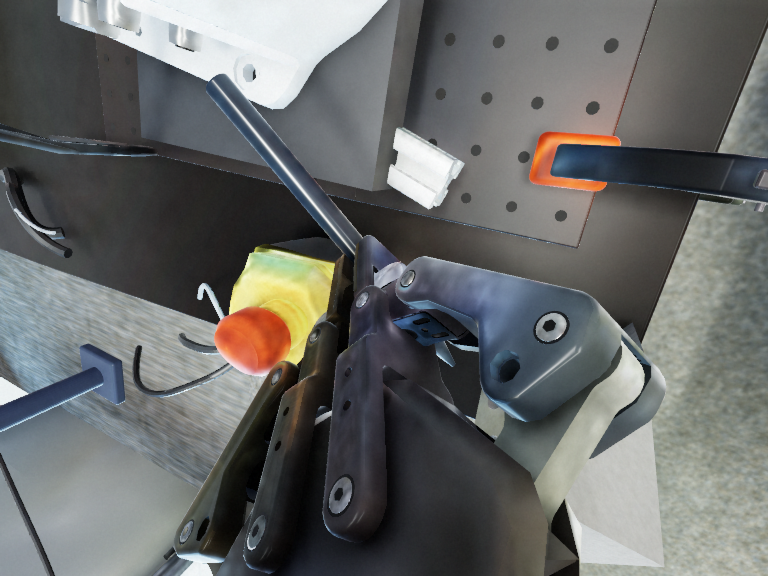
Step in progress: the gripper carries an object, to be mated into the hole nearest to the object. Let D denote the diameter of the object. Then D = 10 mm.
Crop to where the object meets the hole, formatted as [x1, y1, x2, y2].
[380, 320, 530, 470]
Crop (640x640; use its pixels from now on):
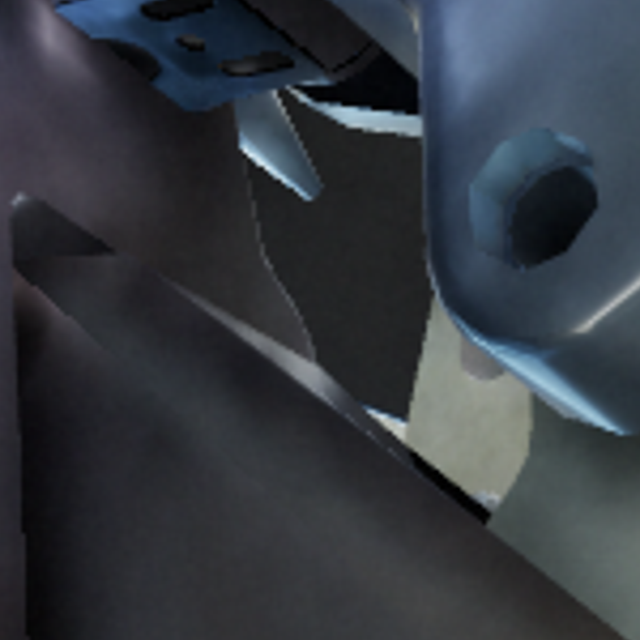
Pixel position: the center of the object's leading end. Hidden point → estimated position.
(315,193)
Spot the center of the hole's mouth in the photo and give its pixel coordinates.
(506,308)
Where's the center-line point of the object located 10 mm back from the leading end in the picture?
(253,119)
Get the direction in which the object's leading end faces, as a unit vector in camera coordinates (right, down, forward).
[0.64, 0.75, 0.16]
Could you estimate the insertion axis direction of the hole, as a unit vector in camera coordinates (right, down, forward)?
[0.87, 0.49, 0.09]
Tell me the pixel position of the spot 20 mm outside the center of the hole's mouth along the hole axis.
(332,212)
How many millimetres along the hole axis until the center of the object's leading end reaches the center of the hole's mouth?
20.4 mm
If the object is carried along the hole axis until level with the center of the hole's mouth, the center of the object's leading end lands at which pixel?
(487,288)
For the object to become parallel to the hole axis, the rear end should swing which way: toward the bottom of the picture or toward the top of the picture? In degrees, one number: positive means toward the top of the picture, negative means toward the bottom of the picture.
-20
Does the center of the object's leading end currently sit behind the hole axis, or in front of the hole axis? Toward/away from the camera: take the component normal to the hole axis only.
Behind
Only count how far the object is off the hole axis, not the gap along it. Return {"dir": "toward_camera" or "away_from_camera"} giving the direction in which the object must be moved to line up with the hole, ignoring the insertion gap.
{"dir": "toward_camera"}
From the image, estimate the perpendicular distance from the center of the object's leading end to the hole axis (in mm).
5.7 mm
